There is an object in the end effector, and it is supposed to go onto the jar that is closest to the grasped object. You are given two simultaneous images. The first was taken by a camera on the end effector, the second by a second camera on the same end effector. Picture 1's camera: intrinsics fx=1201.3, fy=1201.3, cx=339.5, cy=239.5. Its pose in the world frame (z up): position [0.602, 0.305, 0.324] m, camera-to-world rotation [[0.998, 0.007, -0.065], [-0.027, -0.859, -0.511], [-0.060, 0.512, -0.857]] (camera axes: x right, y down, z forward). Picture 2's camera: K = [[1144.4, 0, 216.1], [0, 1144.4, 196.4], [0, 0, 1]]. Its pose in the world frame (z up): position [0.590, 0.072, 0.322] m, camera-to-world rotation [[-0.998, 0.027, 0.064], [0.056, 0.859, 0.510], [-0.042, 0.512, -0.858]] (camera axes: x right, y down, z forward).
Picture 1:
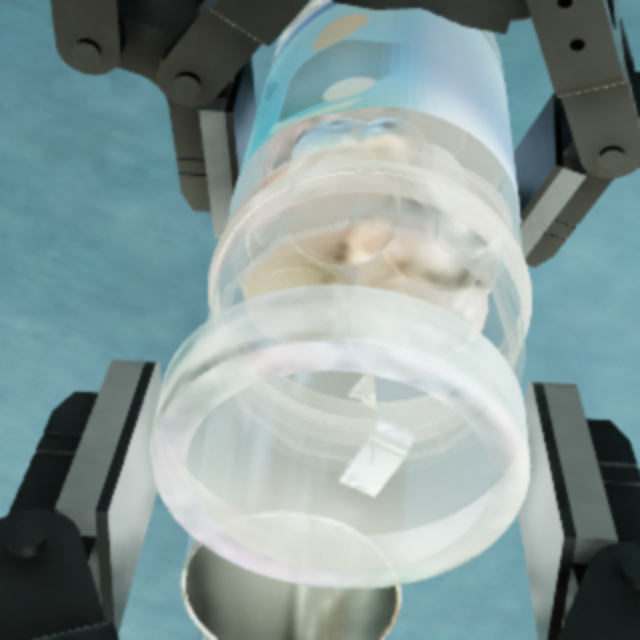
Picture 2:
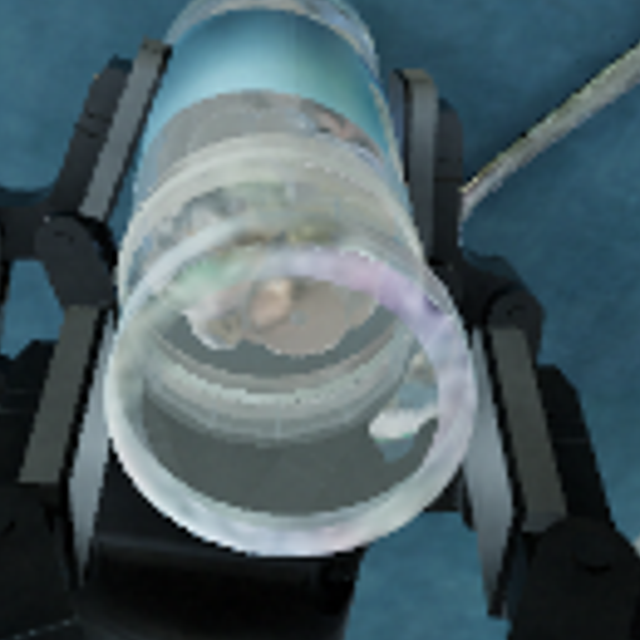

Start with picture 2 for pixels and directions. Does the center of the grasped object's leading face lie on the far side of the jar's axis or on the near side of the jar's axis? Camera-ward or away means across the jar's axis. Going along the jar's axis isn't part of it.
near side

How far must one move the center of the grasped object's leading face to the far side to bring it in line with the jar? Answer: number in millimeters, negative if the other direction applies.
3

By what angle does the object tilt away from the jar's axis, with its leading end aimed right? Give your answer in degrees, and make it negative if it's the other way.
0

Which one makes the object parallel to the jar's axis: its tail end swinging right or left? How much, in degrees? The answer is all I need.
0°

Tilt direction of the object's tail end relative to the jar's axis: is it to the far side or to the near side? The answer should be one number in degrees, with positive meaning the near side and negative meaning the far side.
8

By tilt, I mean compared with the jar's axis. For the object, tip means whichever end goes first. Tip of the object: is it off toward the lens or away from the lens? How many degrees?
Away from the lens, 8°

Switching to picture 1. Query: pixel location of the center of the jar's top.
(360, 352)

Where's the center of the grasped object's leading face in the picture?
(341, 422)

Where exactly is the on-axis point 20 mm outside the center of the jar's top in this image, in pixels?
(353, 432)

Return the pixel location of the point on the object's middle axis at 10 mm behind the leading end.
(338, 473)

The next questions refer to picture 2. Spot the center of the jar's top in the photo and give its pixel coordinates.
(275, 330)

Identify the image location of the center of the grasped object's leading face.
(289, 372)

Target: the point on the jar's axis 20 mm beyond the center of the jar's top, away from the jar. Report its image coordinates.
(275, 409)

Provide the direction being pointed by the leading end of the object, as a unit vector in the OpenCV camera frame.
[0.05, -0.39, 0.92]

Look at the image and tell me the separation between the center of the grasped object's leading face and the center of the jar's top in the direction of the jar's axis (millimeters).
14

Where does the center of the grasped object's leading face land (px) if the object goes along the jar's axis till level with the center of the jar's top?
(287, 317)

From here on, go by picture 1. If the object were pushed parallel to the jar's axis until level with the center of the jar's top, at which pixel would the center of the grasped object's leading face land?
(346, 365)
